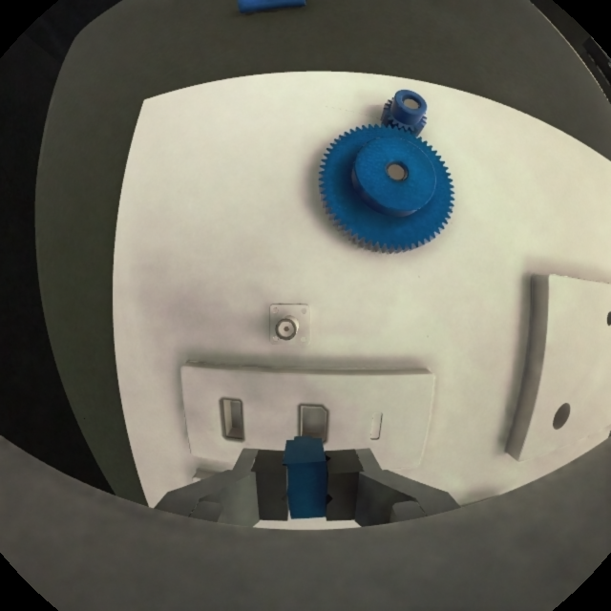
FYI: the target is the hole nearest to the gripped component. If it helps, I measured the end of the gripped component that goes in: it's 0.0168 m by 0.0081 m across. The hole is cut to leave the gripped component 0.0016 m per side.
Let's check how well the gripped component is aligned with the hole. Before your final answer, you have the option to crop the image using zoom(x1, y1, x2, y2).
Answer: zoom(220, 340, 410, 530)
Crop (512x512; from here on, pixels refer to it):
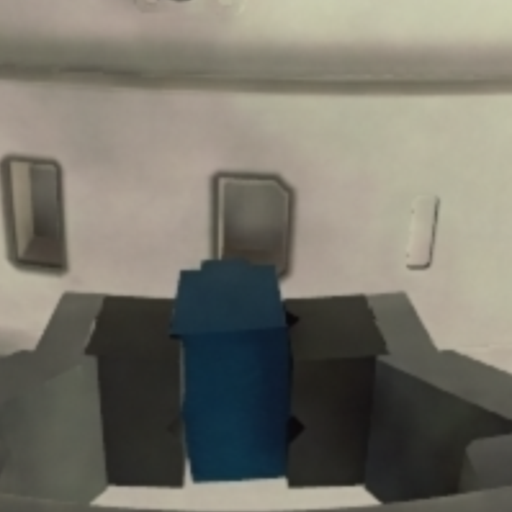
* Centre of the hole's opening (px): (253, 233)
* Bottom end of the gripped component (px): (235, 310)
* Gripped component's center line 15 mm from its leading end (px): (236, 364)
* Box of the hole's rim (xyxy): [218, 179, 288, 283]
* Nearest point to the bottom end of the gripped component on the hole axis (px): (248, 305)
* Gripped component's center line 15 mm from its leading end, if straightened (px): (229, 376)
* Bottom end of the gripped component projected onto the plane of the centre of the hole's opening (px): (241, 238)
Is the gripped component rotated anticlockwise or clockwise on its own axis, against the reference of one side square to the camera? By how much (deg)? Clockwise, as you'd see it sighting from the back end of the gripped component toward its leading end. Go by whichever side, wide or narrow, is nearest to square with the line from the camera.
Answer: 4° anticlockwise
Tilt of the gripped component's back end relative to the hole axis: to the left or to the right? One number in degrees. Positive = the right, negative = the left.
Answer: 3
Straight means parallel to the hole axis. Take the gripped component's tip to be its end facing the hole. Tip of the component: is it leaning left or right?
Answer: Left.
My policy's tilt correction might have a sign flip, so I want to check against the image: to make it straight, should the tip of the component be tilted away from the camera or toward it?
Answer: The tip should be tilted toward the camera.
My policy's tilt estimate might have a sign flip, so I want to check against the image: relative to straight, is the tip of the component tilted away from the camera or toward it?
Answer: The tip is tilted away from the camera.
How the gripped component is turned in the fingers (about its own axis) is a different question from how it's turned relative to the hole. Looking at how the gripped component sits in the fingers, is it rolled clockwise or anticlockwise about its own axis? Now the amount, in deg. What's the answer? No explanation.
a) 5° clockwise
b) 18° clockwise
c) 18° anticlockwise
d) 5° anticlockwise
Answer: d
